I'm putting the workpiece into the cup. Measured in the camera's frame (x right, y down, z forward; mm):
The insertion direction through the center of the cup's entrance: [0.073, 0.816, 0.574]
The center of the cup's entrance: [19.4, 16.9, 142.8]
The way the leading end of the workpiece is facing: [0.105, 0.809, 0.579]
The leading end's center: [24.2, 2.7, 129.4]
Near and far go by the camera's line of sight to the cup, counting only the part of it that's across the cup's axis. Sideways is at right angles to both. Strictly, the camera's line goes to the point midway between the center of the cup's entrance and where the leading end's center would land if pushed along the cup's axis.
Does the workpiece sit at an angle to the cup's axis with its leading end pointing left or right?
Right
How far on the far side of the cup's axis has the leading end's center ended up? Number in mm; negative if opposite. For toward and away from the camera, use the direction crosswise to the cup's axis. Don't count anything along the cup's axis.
-2.0
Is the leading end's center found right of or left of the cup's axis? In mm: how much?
Right, 6.5 mm
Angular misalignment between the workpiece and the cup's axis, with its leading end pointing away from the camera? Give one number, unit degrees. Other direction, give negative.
1
